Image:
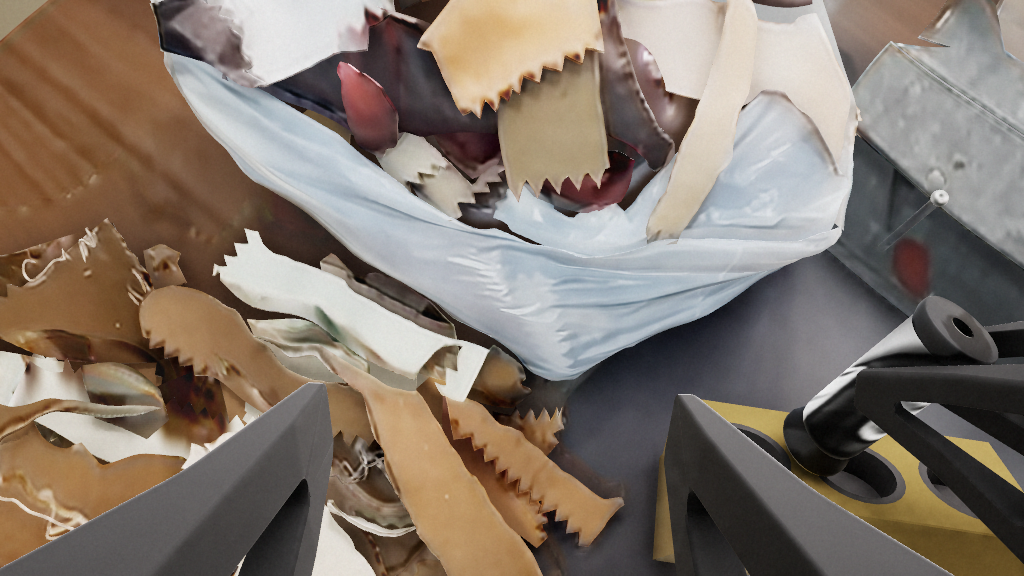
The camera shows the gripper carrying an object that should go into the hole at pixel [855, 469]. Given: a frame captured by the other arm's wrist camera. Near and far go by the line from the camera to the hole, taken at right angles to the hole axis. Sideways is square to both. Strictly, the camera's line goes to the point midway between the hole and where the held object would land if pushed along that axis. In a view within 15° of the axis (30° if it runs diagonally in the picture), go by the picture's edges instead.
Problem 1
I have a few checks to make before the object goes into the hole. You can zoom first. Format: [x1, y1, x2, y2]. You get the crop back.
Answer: [630, 206, 1000, 576]
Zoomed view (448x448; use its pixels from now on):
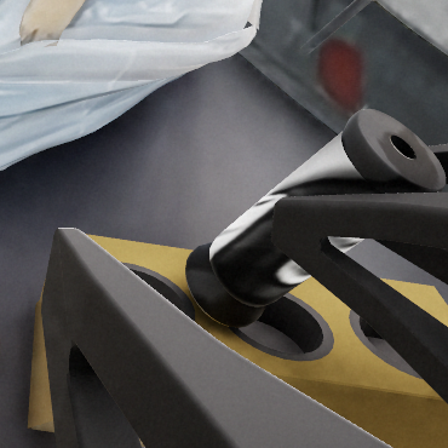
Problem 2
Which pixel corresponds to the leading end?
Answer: [218, 289]
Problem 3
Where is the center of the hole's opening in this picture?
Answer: [272, 319]
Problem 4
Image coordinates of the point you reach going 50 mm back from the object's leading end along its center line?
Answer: [323, 210]
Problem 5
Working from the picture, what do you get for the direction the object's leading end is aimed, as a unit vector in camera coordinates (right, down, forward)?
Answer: [-0.34, 0.62, 0.71]
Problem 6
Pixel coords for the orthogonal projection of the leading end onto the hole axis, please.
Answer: [279, 304]
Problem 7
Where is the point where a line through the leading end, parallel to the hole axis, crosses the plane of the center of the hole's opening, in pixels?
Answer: [212, 304]
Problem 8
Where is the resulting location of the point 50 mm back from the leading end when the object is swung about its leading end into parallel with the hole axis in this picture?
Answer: [267, 164]
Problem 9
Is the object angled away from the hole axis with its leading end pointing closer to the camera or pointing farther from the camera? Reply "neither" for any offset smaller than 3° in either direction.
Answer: farther
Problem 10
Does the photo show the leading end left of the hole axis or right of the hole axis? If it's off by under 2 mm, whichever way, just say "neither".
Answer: left
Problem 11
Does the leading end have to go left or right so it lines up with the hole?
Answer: right
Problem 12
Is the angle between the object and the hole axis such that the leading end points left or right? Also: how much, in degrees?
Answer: left, 22.0°
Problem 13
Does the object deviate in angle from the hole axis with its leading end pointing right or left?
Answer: left
